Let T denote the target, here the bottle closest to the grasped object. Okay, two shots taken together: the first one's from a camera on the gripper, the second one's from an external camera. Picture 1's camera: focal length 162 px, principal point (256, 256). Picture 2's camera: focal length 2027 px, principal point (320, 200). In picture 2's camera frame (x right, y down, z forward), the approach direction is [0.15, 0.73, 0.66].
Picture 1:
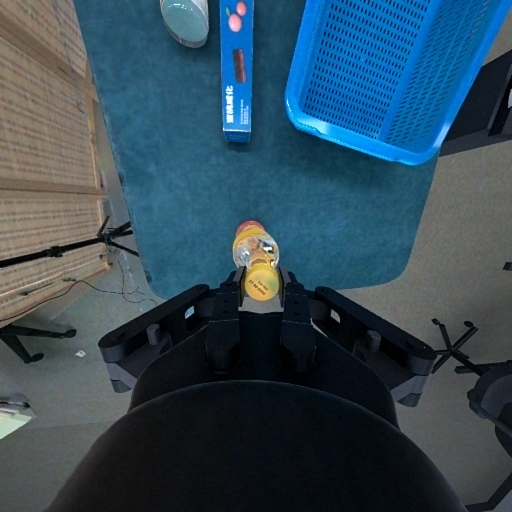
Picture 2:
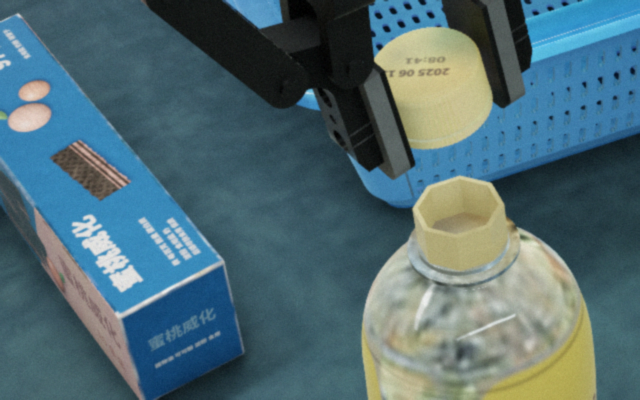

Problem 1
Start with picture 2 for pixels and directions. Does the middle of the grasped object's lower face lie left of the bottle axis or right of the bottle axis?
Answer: Left

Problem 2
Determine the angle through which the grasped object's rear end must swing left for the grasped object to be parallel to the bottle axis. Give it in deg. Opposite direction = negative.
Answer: -6

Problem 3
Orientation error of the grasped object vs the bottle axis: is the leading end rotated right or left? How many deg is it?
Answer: Right, 6°

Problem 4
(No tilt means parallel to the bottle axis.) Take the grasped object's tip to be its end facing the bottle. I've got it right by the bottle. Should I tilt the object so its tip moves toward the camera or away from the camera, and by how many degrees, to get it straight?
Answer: Tip toward the camera, 3°

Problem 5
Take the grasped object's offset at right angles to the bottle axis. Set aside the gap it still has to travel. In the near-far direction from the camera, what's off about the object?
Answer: It's too far from the camera.

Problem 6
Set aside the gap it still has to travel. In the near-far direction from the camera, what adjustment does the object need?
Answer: Move it nearer the camera.
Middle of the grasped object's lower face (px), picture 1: (262, 277)
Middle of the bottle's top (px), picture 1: (259, 267)
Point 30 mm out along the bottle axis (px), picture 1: (262, 278)
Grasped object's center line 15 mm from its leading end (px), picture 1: (261, 285)
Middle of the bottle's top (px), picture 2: (458, 206)
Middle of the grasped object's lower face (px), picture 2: (436, 108)
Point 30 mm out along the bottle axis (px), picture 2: (446, 124)
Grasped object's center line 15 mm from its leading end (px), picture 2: (424, 68)
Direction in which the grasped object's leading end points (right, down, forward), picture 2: [0.25, 0.67, 0.70]
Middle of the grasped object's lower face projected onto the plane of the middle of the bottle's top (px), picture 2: (449, 202)
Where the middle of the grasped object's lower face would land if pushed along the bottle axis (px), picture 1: (258, 264)

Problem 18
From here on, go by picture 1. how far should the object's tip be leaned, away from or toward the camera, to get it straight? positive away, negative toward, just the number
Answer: -2°
